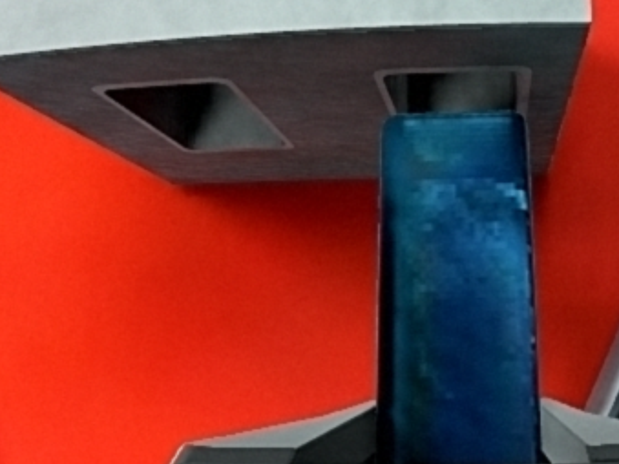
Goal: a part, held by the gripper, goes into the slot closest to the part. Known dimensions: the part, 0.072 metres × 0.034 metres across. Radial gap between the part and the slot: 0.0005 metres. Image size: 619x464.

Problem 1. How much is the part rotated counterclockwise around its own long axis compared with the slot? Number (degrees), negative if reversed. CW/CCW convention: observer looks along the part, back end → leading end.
0

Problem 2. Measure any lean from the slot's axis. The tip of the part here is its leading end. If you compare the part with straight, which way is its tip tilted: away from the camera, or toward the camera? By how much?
Away from the camera, 15 degrees

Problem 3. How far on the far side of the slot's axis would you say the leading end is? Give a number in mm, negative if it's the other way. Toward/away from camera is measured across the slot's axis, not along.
-13

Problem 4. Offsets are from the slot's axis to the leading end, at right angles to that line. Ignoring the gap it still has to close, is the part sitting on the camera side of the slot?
Yes

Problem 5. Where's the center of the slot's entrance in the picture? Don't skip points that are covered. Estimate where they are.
[458, 111]

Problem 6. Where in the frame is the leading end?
[459, 173]

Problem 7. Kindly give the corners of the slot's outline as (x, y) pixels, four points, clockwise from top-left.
[380, 74], [524, 70], [517, 140], [408, 142]

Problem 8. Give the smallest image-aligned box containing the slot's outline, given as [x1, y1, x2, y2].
[380, 70, 524, 142]

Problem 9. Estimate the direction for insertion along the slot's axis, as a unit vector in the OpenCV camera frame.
[-0.01, -0.99, 0.11]

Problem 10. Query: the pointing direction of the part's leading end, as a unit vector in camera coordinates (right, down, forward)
[-0.01, -0.93, 0.36]

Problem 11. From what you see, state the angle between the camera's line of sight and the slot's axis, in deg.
75°

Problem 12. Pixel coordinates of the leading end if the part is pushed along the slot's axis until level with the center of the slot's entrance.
[458, 99]
